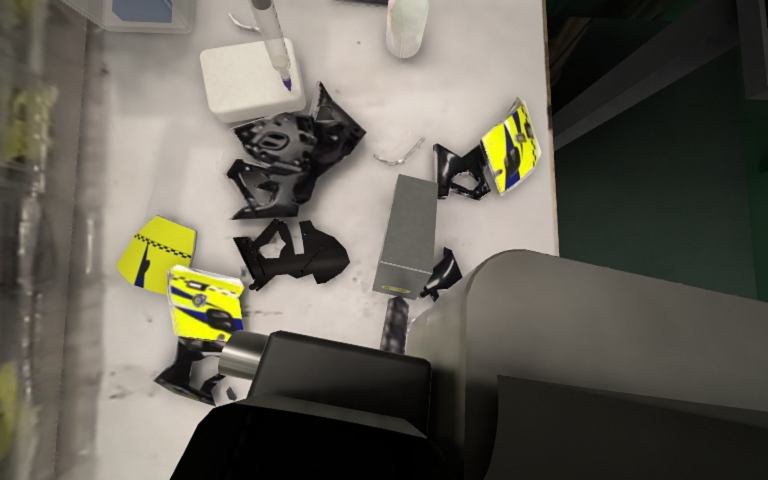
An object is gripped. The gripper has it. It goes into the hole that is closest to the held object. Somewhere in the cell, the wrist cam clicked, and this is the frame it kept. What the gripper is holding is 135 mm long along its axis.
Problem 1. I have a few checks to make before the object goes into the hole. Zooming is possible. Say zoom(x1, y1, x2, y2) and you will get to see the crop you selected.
zoom(350, 270, 460, 380)
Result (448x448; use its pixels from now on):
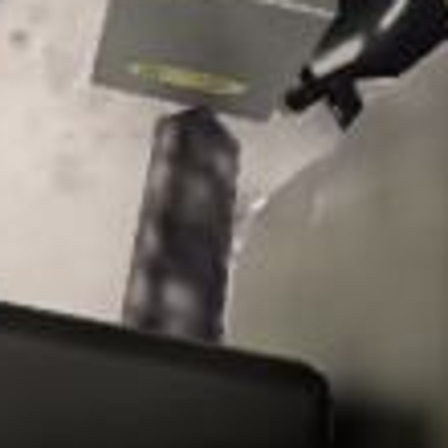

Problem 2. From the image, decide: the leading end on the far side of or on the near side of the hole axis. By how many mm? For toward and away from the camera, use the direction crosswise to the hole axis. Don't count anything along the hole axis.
Far side, 7 mm

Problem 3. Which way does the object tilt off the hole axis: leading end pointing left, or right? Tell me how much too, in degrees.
Left, 1°

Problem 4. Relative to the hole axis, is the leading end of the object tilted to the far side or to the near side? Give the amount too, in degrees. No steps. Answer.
Near side, 4°

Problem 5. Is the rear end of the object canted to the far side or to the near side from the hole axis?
Far side

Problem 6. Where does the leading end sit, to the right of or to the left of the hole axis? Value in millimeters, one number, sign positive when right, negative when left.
2

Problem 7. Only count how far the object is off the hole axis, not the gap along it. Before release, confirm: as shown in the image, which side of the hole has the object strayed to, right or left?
Right

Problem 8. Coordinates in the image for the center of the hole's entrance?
(189, 78)

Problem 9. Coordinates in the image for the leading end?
(199, 104)

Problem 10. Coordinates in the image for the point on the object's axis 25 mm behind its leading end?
(173, 299)

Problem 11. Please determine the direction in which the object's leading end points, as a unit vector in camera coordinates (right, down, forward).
[0.15, -0.83, 0.54]

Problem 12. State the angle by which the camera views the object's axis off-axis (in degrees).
69°
